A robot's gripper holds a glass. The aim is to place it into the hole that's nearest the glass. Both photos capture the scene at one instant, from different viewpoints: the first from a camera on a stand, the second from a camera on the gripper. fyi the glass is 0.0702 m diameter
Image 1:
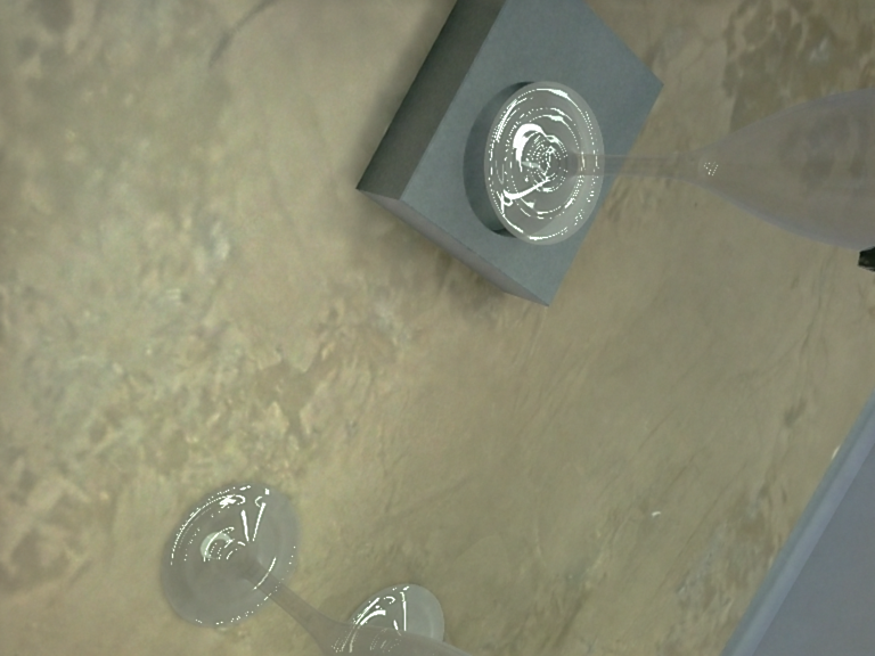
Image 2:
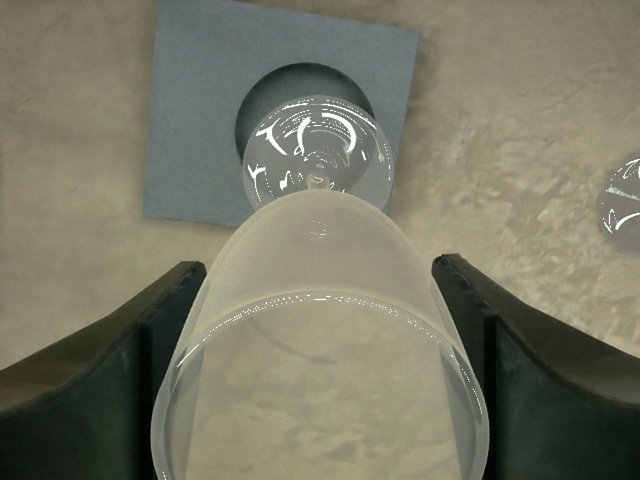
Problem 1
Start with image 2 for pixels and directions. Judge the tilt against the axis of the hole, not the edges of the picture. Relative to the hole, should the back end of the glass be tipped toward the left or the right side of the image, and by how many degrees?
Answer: Toward the right side, 7 degrees
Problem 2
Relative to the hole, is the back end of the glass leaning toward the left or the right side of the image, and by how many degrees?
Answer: Toward the left side, 7 degrees
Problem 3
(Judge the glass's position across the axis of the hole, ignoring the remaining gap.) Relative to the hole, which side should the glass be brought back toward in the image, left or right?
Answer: Left
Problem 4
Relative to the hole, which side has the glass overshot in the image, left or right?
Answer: Right
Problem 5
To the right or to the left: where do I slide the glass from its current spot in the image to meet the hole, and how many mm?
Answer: To the left, 2.8 mm
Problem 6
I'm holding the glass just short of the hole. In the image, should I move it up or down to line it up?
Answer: up
